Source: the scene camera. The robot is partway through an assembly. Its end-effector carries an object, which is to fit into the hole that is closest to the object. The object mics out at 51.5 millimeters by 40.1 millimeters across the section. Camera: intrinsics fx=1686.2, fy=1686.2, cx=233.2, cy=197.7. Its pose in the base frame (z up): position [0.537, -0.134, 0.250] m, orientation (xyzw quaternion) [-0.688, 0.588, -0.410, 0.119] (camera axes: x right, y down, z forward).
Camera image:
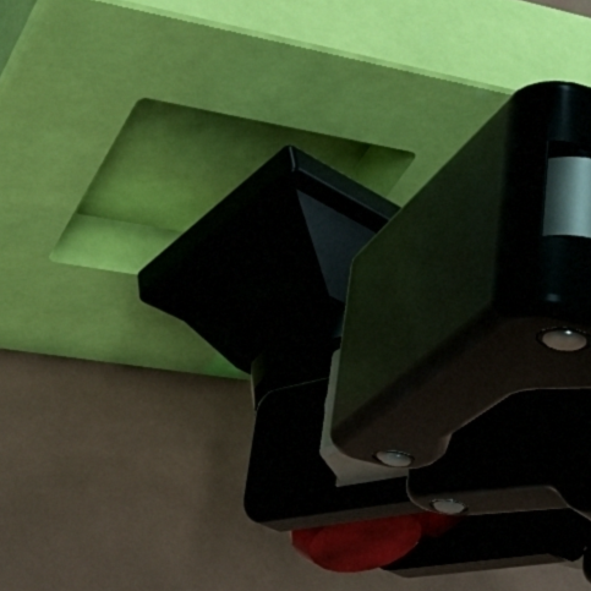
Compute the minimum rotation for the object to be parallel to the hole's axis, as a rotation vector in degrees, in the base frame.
[0, -1, 3]
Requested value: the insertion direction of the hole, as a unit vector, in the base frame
[0.99, 0.16, 0.00]
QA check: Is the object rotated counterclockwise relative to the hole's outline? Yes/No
No
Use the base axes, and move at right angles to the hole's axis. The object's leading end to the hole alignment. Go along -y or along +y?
+y
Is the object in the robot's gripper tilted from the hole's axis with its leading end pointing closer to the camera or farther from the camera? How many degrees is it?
3° farther
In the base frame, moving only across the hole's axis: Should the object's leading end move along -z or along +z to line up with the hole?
-z
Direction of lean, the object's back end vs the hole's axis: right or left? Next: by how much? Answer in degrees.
2° left
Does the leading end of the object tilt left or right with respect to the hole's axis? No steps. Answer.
Right
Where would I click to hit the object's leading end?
(313, 262)
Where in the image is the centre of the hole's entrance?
(231, 207)
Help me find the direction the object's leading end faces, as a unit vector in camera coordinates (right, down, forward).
[-0.14, -0.72, 0.68]
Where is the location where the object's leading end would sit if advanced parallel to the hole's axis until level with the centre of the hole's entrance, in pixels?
(296, 197)
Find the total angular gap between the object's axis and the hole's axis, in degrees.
3
